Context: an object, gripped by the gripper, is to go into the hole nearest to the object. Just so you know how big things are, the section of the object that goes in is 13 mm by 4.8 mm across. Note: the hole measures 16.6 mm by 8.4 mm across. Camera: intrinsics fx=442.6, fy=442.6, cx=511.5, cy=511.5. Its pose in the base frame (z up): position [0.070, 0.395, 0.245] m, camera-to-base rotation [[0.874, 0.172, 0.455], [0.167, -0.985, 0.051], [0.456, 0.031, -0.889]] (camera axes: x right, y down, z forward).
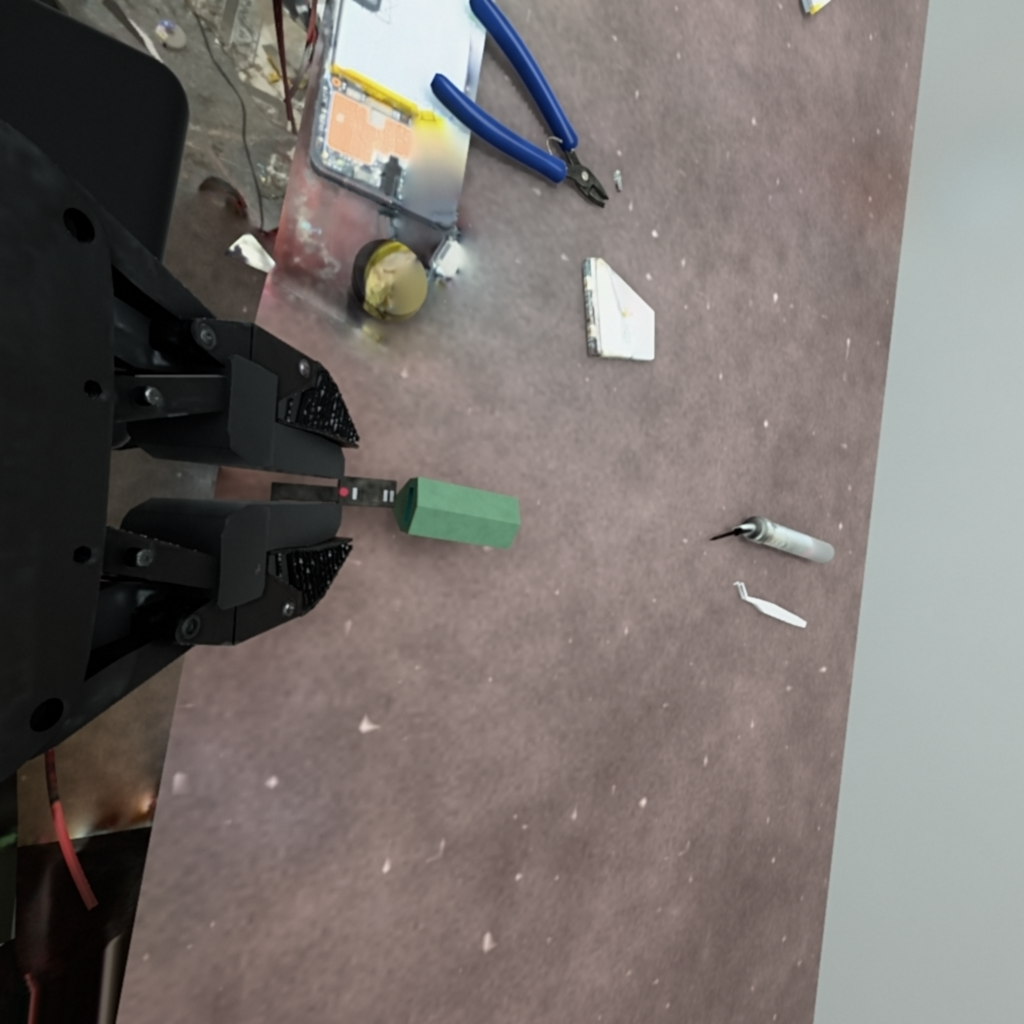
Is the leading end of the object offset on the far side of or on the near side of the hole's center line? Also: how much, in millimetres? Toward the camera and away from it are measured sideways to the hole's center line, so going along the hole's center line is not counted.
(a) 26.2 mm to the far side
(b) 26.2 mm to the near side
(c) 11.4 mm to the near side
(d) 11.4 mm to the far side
d

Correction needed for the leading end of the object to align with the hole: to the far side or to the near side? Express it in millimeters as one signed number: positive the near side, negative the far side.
+11.4

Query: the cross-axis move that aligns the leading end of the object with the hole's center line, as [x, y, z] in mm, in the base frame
[0.0, -4.1, 11.2]

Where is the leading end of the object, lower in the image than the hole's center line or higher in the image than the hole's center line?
higher

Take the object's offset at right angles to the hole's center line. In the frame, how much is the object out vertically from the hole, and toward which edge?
3.7 mm, toward the top edge

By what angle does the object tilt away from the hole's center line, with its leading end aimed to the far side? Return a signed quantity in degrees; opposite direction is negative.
+8

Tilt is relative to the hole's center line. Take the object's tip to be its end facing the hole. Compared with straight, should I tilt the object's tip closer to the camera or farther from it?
Closer to the camera.

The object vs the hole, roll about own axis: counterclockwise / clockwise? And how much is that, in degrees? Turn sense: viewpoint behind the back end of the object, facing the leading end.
2 degrees clockwise

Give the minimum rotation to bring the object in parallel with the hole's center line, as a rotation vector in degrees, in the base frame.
[0, -8, -7]

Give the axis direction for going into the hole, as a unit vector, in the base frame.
[1.00, 0.00, 0.00]

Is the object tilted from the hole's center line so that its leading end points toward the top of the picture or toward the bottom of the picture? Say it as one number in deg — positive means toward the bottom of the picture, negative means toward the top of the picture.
-7

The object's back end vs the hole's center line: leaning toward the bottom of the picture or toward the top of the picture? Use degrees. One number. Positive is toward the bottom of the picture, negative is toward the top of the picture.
+7
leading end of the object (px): (394, 494)
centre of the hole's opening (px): (408, 504)
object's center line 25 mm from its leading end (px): (340, 490)
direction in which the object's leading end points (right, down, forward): [0.82, 0.05, 0.58]
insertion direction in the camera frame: [0.87, 0.17, 0.45]
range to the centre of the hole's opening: 20.8 cm
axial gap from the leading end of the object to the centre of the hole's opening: 4.7 mm
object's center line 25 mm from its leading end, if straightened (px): (339, 483)
